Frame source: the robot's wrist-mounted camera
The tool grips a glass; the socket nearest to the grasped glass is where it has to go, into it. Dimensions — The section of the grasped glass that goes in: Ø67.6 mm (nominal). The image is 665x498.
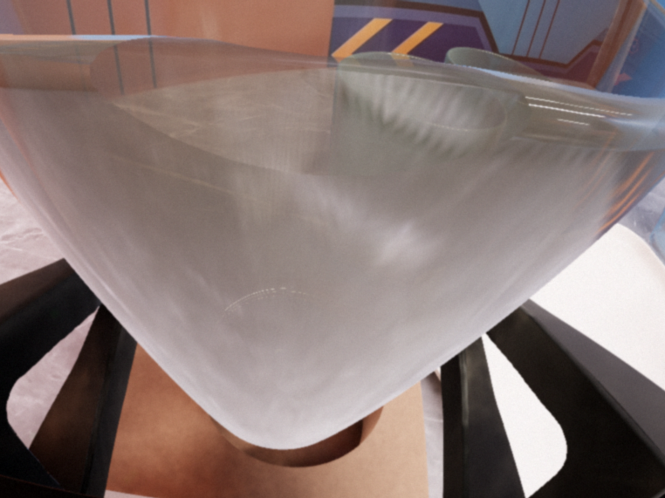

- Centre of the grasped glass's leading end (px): (282, 367)
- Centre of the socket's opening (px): (294, 376)
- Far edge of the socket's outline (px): (306, 303)
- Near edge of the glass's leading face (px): (267, 448)
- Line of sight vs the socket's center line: 28°
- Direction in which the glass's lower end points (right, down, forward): [-0.01, 0.41, 0.91]
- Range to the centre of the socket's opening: 16.4 cm
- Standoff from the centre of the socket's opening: 6.4 mm
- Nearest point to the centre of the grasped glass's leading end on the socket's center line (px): (296, 368)
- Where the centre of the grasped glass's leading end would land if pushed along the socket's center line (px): (281, 375)
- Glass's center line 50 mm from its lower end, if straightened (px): (295, 274)
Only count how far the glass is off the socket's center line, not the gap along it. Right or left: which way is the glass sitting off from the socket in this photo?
left
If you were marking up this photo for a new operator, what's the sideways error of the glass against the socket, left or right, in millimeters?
Left, 5.0 mm
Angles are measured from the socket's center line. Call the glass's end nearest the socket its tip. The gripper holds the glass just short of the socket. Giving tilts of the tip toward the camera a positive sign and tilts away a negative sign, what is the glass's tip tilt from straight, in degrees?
-9°
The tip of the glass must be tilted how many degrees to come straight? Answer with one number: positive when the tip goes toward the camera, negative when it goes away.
+9°
